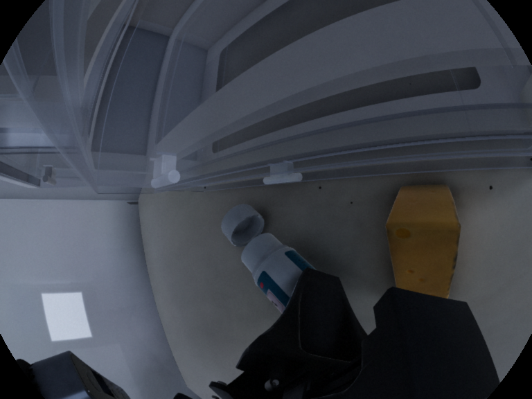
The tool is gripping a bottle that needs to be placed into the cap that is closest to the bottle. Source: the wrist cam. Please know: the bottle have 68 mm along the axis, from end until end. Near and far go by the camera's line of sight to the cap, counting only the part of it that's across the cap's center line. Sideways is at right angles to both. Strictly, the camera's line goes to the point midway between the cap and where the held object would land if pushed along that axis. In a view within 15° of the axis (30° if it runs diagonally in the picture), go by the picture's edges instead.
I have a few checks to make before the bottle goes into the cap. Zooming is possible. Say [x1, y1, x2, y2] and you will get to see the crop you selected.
[190, 150, 330, 290]
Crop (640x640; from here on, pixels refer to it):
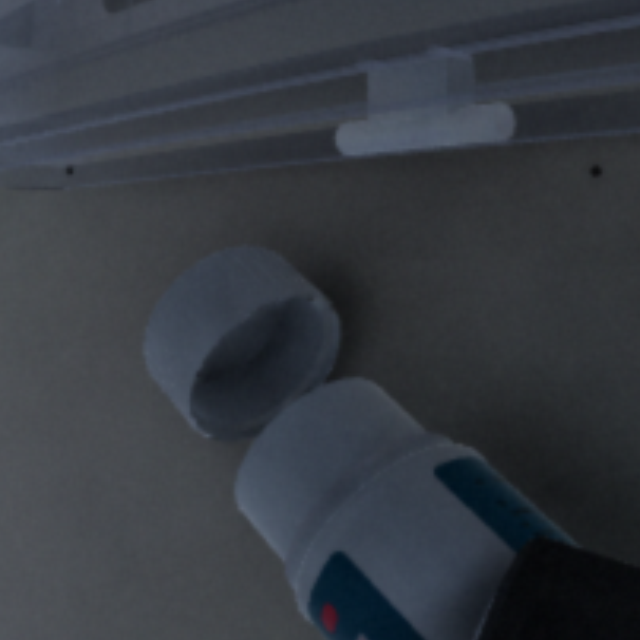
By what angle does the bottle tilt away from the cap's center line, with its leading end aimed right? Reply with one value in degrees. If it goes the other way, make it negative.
+0.1
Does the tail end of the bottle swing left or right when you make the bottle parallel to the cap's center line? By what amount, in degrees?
0.1 degrees right
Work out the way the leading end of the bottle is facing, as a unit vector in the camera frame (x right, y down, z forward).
[-0.61, -0.49, 0.62]
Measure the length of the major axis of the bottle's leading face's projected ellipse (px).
185
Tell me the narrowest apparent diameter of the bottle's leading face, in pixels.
94
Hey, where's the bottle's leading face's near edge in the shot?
(277, 415)
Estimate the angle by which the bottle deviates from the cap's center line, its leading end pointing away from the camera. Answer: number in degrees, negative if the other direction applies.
+0.6
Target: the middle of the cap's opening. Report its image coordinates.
(268, 371)
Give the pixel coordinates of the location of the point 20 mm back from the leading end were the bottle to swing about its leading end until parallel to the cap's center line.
(390, 532)
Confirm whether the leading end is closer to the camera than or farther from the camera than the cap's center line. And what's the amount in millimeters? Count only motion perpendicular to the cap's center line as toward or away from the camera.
11.0 mm closer
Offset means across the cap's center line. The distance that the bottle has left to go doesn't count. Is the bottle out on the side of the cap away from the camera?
No
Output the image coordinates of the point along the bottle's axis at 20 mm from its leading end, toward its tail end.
(389, 532)
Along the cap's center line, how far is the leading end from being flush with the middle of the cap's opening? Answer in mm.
26.1 mm
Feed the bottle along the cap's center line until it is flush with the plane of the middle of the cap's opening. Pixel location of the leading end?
(228, 360)
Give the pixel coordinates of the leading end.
(313, 452)
